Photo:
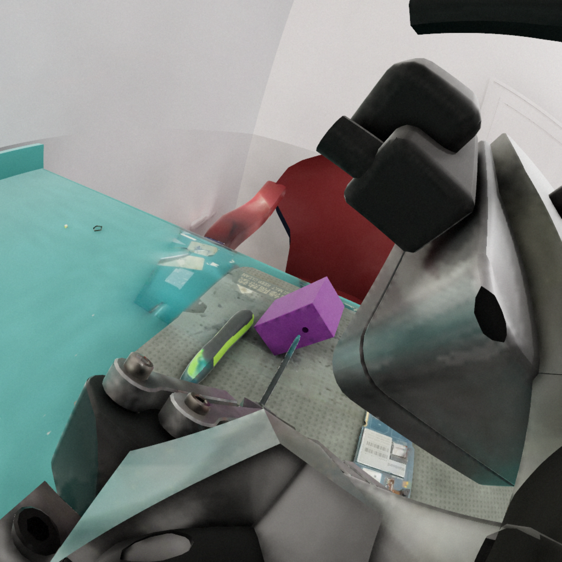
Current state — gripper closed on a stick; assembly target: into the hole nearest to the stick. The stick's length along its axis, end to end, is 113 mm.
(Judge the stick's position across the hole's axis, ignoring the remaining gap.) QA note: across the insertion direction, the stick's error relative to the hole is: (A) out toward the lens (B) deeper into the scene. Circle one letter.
B
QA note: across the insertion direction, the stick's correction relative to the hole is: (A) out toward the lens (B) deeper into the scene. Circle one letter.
A
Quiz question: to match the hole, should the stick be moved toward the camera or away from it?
Toward it
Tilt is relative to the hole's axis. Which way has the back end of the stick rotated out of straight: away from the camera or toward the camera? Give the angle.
Away from the camera, 10°
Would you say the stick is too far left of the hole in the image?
Yes
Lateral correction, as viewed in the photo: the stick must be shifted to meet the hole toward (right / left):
Right
